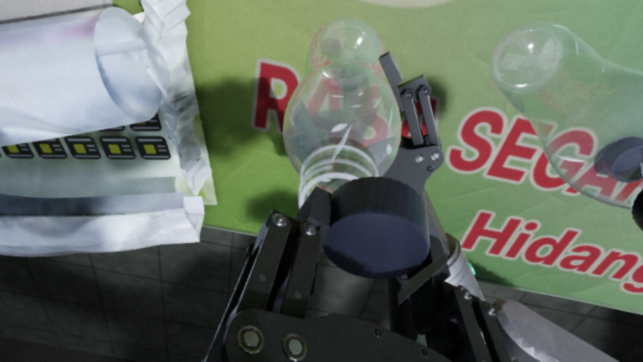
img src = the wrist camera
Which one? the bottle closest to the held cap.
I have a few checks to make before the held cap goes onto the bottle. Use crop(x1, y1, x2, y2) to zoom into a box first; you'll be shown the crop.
crop(180, 62, 480, 362)
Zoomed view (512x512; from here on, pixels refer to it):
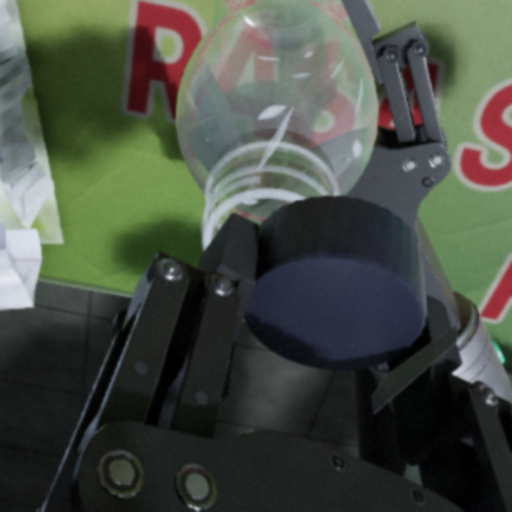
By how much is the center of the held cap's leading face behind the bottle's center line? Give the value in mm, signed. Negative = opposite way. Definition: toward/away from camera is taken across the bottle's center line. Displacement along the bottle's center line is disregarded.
-1.1
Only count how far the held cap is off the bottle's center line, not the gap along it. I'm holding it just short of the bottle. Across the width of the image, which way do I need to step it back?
To the left.
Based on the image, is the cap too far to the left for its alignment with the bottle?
No
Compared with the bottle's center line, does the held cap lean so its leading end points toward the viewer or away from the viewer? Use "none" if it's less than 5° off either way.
Toward
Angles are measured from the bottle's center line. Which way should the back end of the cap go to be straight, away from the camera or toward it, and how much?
Toward the camera, 6 degrees.
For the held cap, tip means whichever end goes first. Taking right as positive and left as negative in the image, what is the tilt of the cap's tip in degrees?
4°
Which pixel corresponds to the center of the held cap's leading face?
(334, 259)
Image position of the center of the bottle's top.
(268, 247)
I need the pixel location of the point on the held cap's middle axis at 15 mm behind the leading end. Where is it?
(331, 308)
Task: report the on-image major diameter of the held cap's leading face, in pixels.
172 px
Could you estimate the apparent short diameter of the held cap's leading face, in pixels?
117 px
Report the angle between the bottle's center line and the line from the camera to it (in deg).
39°
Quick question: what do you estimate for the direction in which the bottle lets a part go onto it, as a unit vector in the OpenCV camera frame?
[0.08, -0.58, 0.81]
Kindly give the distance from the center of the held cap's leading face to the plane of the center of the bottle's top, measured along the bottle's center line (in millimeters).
5.3 mm
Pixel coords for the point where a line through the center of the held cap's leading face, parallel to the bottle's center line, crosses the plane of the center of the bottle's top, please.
(333, 245)
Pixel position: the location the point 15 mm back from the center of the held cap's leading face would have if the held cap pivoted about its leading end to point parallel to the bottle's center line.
(336, 304)
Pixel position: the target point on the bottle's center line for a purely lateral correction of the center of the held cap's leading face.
(267, 261)
